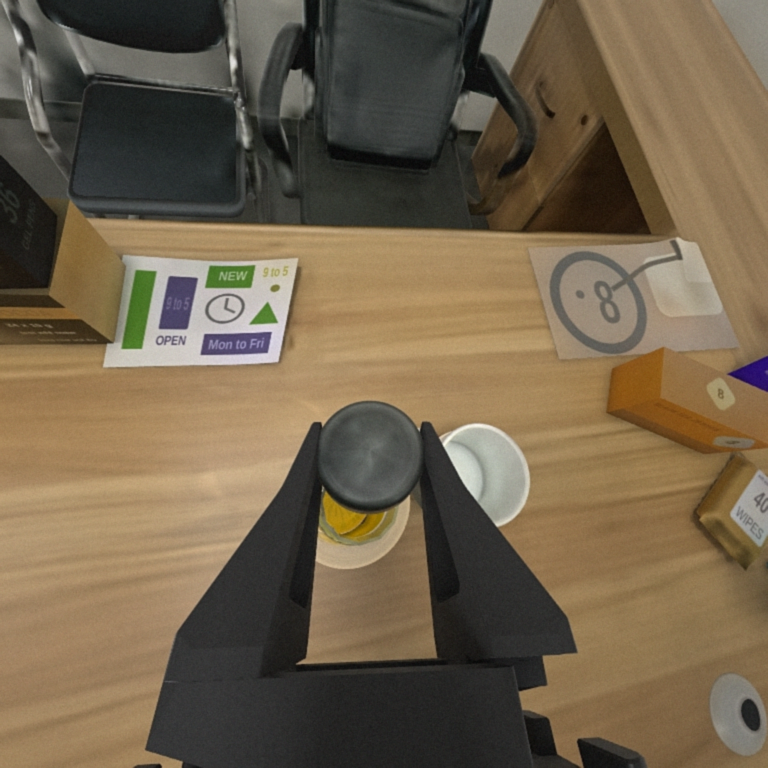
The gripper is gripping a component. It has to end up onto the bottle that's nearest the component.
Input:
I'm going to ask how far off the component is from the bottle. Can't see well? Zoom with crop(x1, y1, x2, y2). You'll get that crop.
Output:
crop(220, 350, 490, 620)
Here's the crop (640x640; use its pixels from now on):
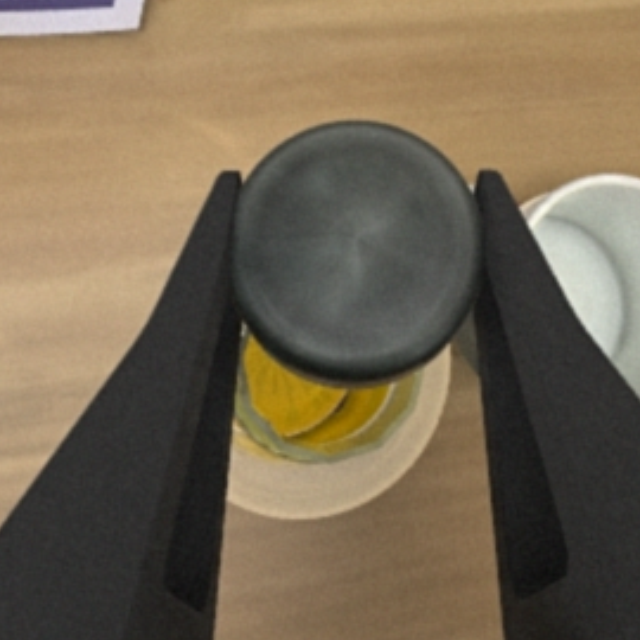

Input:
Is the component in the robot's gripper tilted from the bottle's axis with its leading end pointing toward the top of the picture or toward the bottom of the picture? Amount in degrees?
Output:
Down, 7°

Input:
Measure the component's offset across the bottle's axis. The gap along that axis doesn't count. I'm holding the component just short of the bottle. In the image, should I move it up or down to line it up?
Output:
down

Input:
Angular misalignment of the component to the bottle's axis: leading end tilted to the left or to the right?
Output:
Right

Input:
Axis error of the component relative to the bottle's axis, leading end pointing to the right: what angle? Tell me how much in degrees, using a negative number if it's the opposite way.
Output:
8

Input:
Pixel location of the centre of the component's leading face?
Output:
(354, 261)

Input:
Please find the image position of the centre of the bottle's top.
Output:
(332, 358)

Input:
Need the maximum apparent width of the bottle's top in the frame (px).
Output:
201 px

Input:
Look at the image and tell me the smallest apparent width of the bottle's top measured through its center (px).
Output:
187 px

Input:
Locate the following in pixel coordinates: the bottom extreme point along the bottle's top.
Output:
(330, 463)

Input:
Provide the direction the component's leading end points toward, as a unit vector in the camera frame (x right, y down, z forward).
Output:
[-0.05, 0.41, 0.91]

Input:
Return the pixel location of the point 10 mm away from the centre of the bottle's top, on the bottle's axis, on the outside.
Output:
(339, 360)

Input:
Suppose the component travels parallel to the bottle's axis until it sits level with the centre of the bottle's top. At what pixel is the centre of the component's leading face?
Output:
(341, 269)

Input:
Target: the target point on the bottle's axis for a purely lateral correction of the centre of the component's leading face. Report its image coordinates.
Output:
(344, 361)
